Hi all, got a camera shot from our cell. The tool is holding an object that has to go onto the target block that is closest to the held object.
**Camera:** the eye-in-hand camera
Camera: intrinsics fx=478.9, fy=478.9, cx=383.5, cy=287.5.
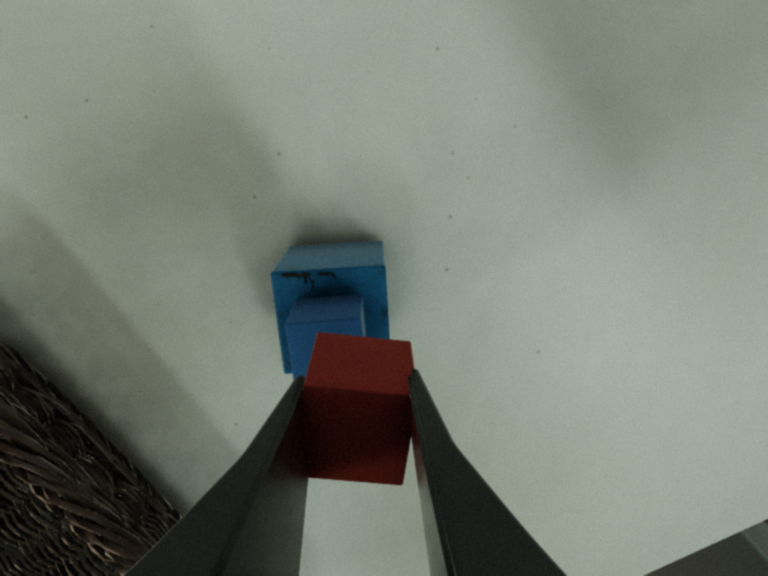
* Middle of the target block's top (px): (326, 355)
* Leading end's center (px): (359, 377)
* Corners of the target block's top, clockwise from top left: (284, 323), (360, 317), (367, 386), (294, 391)
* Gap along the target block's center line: 37.5 mm
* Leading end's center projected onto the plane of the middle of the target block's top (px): (362, 329)
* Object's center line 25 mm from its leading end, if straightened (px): (356, 423)
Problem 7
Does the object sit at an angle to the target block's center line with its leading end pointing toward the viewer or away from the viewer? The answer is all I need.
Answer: Toward
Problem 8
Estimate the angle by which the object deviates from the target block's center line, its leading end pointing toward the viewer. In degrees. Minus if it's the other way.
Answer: 4
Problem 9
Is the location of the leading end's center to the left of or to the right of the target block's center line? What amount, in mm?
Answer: Right, 12.3 mm
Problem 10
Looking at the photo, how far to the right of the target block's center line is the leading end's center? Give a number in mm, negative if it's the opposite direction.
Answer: 12.3
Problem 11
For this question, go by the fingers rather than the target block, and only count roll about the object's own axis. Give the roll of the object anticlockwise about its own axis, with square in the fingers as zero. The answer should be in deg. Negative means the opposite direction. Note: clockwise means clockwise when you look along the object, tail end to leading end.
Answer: -10
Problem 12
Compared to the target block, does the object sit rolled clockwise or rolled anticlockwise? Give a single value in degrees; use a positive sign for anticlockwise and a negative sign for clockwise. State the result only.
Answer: -11
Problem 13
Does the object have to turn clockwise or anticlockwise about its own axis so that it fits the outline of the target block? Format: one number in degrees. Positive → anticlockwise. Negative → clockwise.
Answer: 11
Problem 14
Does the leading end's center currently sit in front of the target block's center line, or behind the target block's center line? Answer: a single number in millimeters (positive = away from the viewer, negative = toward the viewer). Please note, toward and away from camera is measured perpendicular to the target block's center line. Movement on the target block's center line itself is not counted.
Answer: -13.2
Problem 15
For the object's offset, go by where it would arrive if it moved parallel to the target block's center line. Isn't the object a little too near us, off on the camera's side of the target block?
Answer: Yes
